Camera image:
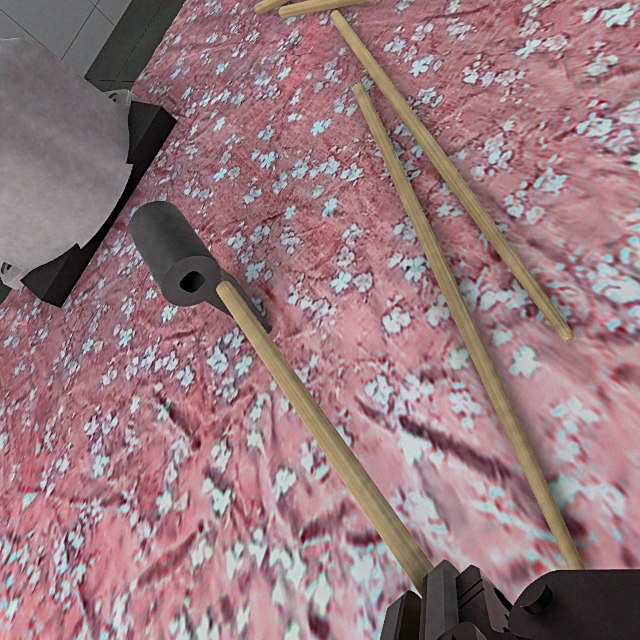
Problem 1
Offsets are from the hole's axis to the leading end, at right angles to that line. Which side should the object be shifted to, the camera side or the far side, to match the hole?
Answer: The camera side, 3.0 mm.
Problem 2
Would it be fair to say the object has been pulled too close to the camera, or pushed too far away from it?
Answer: pushed
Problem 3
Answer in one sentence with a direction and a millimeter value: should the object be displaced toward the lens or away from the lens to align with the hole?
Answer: It should be displaced 3.0 mm toward the lens.
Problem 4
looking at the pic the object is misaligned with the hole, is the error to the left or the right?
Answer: to the right
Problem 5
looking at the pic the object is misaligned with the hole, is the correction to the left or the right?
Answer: to the left
